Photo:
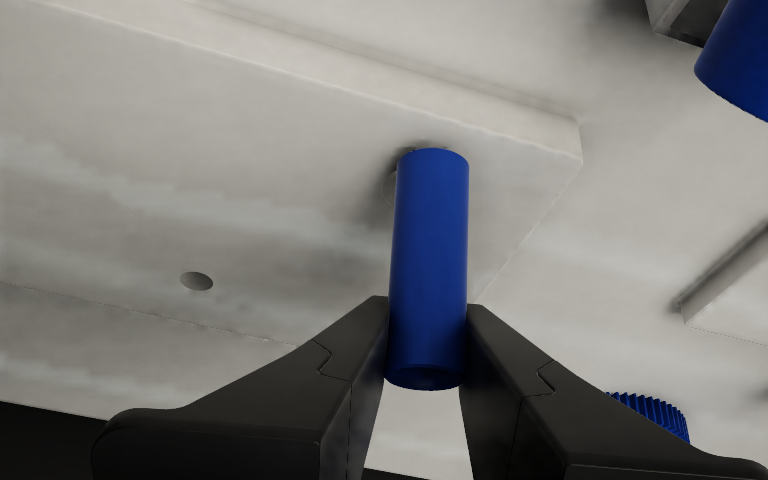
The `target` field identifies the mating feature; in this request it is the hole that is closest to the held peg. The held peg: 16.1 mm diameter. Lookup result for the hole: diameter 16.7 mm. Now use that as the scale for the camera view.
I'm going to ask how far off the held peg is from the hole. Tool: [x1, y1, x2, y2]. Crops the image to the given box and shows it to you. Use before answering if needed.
[280, 0, 700, 420]
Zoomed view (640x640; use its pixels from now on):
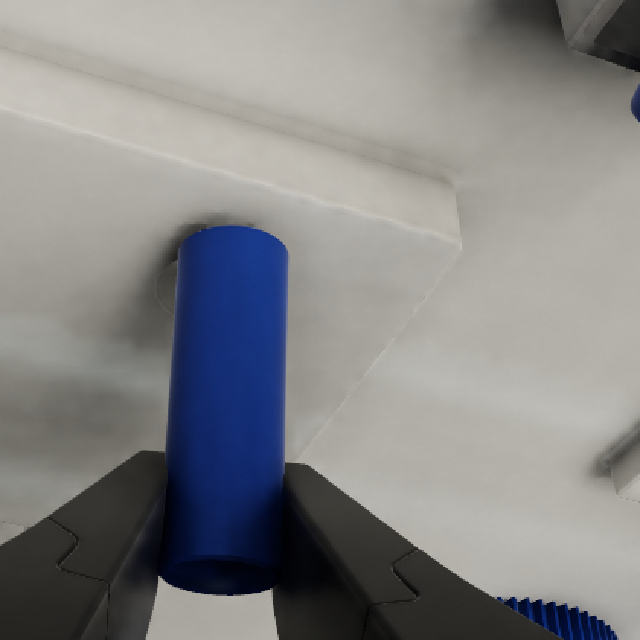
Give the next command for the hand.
Swing the held peg's tail end 11° closer to the camera, pivoting on its leading end. Shift the held peg 3.2 mm left and 10.9 mm farther from the camera. Then push it straight in.
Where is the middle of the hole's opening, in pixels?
[211, 290]
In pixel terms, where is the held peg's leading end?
[233, 253]
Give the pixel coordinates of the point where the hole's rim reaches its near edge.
[211, 253]
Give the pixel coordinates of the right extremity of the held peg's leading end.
[288, 255]
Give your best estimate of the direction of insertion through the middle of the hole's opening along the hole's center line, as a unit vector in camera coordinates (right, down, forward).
[0.05, -0.79, 0.62]
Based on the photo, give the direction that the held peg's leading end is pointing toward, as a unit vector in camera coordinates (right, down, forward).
[0.06, -0.89, 0.45]
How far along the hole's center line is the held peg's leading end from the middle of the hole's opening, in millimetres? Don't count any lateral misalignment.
2.3 mm
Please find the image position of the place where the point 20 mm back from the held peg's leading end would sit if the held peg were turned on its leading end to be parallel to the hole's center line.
[231, 360]
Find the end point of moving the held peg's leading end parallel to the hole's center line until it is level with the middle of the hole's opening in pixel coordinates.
[233, 241]
